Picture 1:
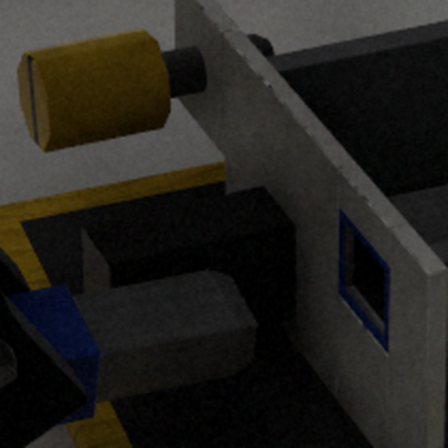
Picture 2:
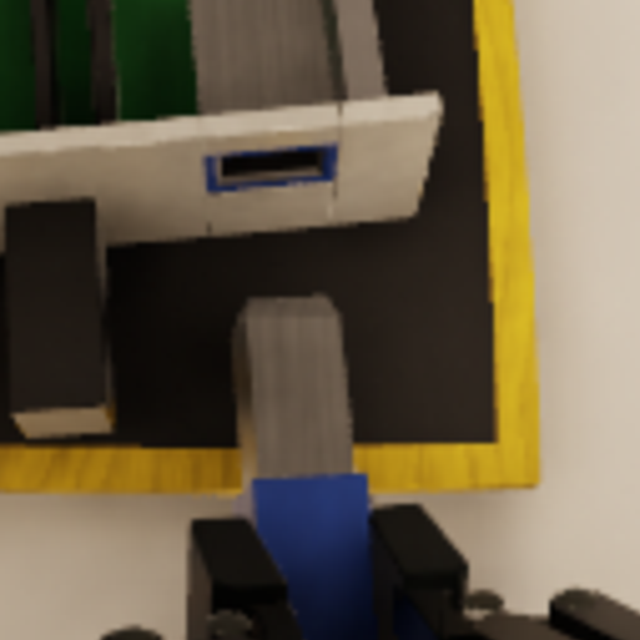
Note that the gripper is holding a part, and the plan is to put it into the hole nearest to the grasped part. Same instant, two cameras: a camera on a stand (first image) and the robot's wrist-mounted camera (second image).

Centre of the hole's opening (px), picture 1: x=362, y=280
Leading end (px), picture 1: x=241, y=318
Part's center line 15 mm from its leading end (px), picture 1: x=137, y=339
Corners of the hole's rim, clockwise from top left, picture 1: x=342, y=223, x=383, y=271, x=382, y=337, x=342, y=288
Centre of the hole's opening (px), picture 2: x=271, y=169
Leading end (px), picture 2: x=282, y=305
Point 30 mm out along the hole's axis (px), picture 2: x=292, y=399
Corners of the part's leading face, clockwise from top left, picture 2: x=245, y=296, x=332, y=293, x=317, y=314, x=233, y=317
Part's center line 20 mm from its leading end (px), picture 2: x=296, y=462
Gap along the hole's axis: 17.5 mm
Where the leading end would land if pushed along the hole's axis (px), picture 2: x=270, y=174
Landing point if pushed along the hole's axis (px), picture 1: x=362, y=291
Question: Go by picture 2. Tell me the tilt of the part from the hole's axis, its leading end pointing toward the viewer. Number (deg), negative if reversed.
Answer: -2
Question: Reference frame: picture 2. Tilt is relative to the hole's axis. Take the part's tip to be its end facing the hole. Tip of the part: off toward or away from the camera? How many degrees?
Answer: Away, 2°
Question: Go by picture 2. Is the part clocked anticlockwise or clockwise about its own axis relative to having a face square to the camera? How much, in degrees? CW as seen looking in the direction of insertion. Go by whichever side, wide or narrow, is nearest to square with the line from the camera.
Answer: 14° clockwise
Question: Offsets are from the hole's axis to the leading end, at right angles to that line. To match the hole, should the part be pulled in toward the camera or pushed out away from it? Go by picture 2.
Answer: Pulled in
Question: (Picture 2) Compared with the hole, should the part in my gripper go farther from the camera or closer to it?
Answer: It should go closer to the camera.
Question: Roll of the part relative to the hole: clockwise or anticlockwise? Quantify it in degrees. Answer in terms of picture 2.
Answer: 12° clockwise
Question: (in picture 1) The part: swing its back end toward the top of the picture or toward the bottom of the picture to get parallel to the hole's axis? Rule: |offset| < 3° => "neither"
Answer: neither
